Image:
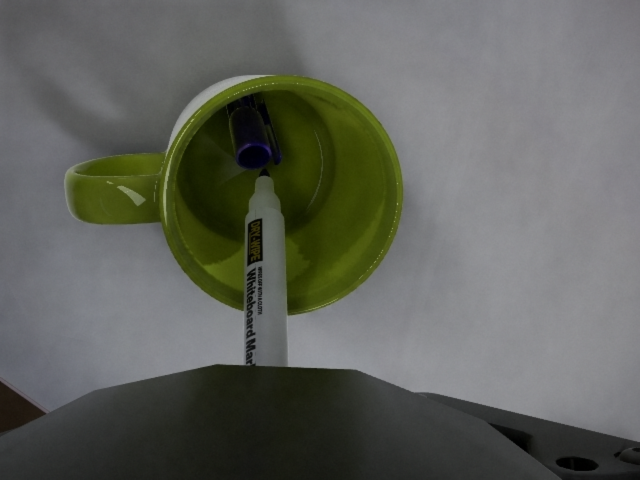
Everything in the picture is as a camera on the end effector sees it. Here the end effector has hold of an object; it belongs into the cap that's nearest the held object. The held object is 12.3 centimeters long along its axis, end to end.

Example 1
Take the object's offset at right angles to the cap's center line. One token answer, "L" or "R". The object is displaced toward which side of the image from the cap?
R
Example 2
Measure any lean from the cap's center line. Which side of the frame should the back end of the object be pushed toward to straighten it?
Right
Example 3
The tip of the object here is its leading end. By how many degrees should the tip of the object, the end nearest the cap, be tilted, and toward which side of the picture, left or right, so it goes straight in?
8.9° to the left
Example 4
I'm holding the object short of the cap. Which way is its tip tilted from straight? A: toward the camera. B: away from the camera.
B
